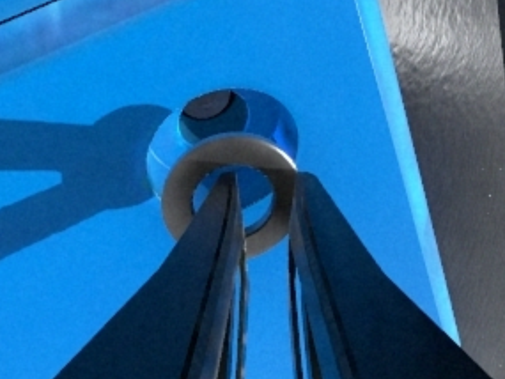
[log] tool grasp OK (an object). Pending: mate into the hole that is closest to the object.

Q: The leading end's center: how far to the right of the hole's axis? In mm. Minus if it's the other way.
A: -1.0
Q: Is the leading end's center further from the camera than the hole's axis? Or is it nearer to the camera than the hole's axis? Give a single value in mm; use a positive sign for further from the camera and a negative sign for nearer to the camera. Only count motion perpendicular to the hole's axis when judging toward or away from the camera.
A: -5.9
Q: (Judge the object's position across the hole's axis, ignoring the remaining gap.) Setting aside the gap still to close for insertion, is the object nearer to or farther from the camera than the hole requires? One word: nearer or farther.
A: nearer
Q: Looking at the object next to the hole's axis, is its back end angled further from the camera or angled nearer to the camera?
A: nearer
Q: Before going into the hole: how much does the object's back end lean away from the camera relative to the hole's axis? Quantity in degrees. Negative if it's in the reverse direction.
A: -10.4
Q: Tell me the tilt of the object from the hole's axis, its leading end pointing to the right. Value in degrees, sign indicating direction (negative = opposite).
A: 6.3
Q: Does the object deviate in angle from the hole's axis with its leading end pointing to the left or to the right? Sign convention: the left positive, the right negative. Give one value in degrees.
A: -6.3
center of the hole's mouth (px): [225, 156]
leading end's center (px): [232, 194]
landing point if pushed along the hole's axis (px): [216, 139]
